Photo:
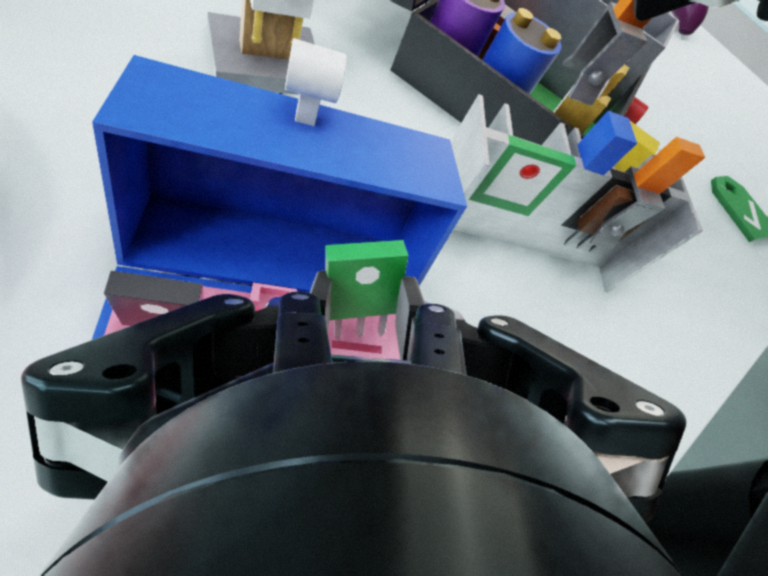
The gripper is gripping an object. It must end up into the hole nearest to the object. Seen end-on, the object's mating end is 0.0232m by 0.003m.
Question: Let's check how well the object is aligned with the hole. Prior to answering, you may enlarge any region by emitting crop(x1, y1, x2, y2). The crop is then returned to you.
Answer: crop(280, 220, 450, 390)
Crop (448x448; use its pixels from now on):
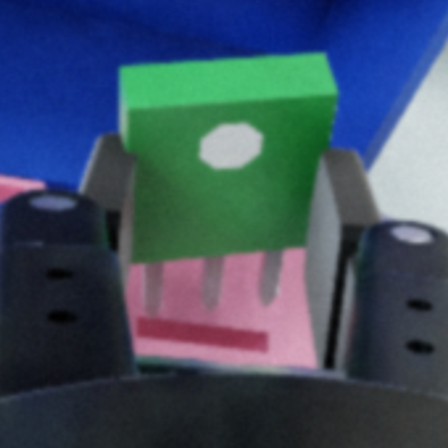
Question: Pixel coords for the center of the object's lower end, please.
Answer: x=209, y=310
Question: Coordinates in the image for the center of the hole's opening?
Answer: x=203, y=334
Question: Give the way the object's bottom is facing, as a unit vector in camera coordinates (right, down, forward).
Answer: [-0.09, 0.68, 0.72]
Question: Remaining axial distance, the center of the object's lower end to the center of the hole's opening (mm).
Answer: 11 mm
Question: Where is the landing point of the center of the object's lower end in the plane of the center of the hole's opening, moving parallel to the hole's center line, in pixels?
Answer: x=192, y=333
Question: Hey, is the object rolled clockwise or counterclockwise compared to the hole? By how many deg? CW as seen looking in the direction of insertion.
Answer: 9 deg counterclockwise
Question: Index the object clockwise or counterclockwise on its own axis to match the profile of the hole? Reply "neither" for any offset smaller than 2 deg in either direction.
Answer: Clockwise
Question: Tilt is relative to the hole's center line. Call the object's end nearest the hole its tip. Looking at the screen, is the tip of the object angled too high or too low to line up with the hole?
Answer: Too low
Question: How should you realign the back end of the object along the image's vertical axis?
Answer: Tilt it down
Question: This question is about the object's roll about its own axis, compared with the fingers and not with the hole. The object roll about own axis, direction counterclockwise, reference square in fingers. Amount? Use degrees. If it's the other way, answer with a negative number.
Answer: 13
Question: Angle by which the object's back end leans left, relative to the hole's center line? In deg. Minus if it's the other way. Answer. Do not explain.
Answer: 13
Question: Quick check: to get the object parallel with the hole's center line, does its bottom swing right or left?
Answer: Left
